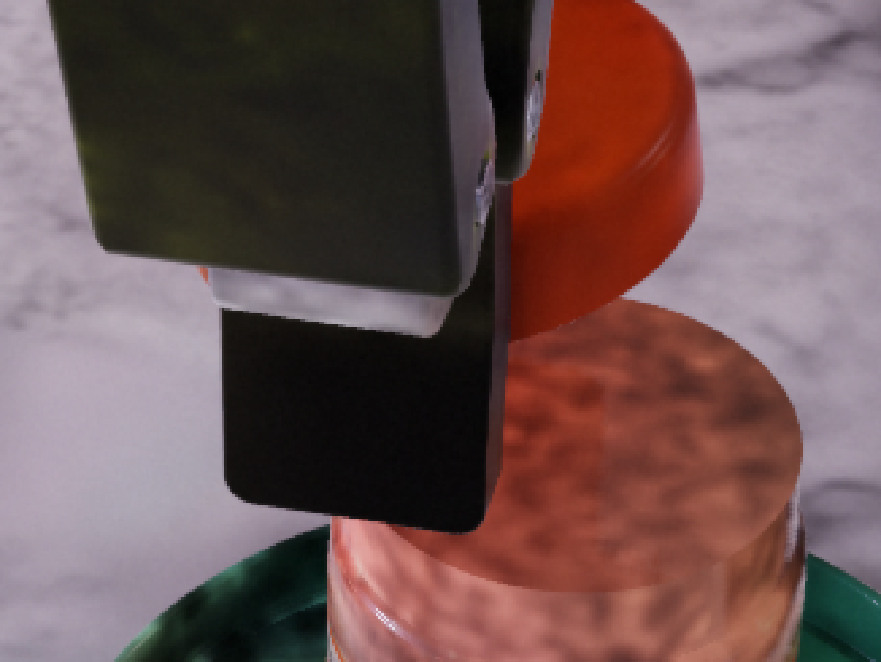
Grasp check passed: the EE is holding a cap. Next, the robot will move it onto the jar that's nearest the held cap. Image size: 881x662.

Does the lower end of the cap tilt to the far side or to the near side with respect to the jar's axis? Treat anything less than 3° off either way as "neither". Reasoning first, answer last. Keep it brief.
Lower end at [446, 201]
10 mm back along its center line: [429, 103]
If it were straight, that would be at [447, 104]
The difference has a component of 2.5 px to the far side
At about 7.26 px/mm, that's 2.5 / 7.26 = 0.3 mm
Its top leans asin(0.3 / 10) = 2° that way, so its lower end points to the near side
Final answer: neither
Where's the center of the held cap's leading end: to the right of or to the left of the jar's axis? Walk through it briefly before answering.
Lower end at [446, 201], jar at [574, 435]
Gap along the axis ≈ 25.8 mm
Pushed straight on, it lands at [444, 437]
Its miss has a component of 130.3 px left
Scale that way ≈ 11.56 px/mm
Offset = 130.3 / 11.56 = 11.3 mm
Final answer: left
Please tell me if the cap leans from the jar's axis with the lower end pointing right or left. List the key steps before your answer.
Lower end at [446, 201]
10 mm back along its center line: [429, 103]
If it were straight, that would be at [447, 104]
The difference has a component of 18.3 px left
At about 12.22 px/mm, that's 18.3 / 12.22 = 1.5 mm
Its top leans asin(1.5 / 10) = 9° that way, so its lower end points right
Final answer: right
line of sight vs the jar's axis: 50°
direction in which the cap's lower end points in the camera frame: [0.11, 0.81, 0.58]
